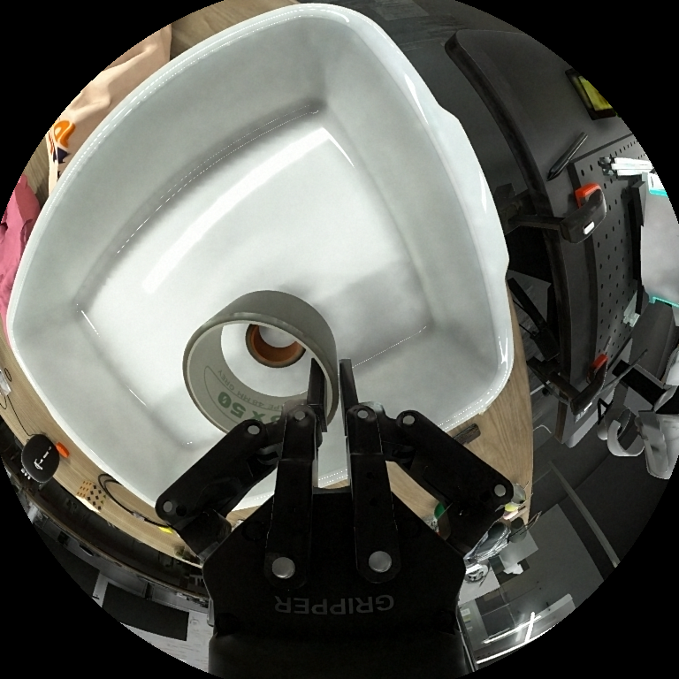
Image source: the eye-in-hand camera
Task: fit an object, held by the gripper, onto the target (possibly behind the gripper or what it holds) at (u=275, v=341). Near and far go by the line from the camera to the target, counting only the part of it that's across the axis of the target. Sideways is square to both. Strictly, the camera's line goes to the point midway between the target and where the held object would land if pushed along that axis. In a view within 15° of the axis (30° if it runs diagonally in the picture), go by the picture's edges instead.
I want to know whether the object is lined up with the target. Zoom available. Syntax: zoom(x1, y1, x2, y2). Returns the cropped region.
zoom(180, 260, 370, 450)
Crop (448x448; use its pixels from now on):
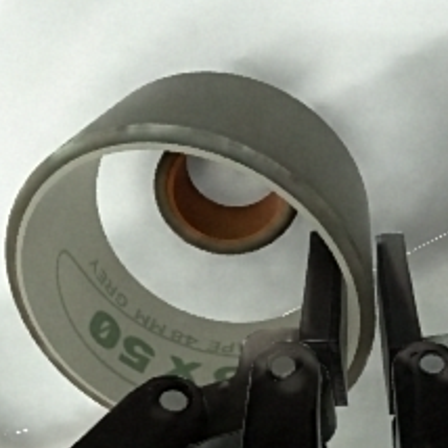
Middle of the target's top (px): (226,191)
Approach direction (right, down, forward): [-0.11, -0.42, 0.90]
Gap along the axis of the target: 16.1 mm
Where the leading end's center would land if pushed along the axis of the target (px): (226,192)
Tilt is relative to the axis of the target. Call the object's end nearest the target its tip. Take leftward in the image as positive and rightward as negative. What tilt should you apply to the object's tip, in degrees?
4°
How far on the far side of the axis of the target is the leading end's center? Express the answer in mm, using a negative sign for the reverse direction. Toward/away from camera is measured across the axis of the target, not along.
+0.5
